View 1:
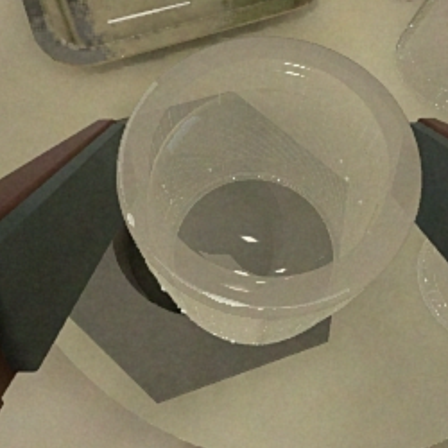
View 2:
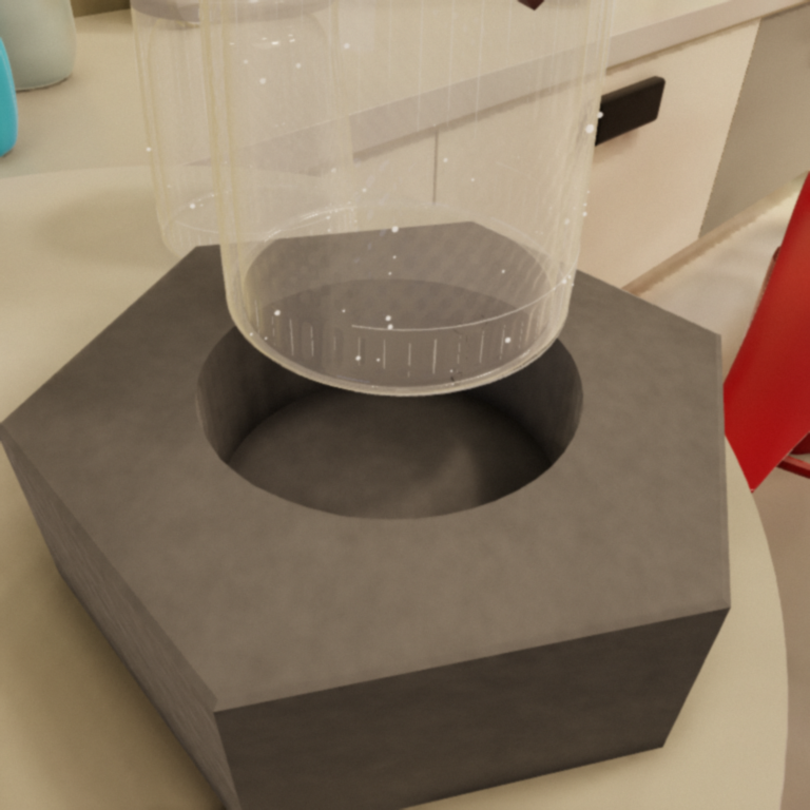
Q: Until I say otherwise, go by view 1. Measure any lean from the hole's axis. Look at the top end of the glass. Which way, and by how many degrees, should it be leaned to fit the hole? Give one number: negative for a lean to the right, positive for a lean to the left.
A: -3°

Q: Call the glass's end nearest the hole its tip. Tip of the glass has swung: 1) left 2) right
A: 2

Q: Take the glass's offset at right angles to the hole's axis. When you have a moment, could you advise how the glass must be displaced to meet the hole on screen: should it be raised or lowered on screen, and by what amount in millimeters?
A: Raised, 13 mm

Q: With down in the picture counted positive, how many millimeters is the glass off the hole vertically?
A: 13 mm

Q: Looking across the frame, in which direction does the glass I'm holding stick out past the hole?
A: To the right.

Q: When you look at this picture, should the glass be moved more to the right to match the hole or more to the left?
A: left

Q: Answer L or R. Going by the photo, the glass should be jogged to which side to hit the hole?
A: L
